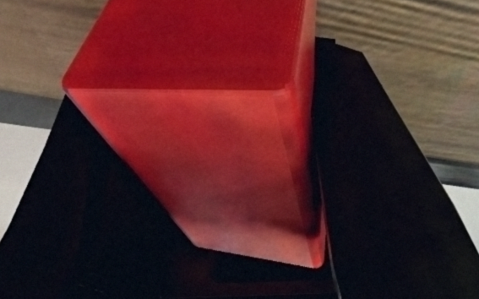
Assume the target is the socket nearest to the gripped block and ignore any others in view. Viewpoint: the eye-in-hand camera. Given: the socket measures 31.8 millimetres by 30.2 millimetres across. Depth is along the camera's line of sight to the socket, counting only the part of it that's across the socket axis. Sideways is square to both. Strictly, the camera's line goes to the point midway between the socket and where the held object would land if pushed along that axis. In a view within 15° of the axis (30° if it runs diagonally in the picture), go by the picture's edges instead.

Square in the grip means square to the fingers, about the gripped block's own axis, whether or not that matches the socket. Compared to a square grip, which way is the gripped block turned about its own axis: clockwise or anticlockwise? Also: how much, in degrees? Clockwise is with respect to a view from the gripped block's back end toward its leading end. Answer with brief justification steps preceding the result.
Across its leading end, its midline runs from (206, 191) to (327, 206)
Square in the fingers, that would run from (204, 203) to (326, 192)
So it's rolled about 13° clockwise
Answer: 13° clockwise
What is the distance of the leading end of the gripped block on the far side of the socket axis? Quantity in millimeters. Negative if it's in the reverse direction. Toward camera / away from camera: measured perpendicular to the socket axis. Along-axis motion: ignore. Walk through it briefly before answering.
Leading end at (263, 198), socket at (270, 214)
Gap along the axis ≈ 1.5 mm
Pushed straight in, it lands at (264, 200)
Its miss has a component of 15.3 px further from the camera
Scale that way ≈ 3.97 px/mm
Offset = 15.3 / 3.97 = 3.9 mm
Answer: 3.9
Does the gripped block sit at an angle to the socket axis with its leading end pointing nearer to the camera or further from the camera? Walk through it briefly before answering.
If it were straight, the gripped block would be seen about 20° from end-on
It's seen about 26° from end-on
Its back end leans 26 - 20 = 6° further from the camera, so its leading end points nearer to the camera
Answer: Nearer
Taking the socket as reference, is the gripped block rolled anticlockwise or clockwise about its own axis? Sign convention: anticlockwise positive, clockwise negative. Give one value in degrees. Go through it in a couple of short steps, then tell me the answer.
Across its leading end, its midline runs from (206, 191) to (327, 206)
Matched to the socket, that would run from (204, 203) to (326, 192)
So it's rolled about 13° clockwise
Answer: -13
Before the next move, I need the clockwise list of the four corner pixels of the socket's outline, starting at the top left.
(209, 165), (325, 151), (350, 279), (208, 283)
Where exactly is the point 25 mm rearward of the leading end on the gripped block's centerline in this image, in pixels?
(242, 146)
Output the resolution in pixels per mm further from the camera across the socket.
4.1
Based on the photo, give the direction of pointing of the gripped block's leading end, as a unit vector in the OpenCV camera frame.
[0.29, 0.62, 0.73]
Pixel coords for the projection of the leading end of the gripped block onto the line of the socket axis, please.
(269, 212)
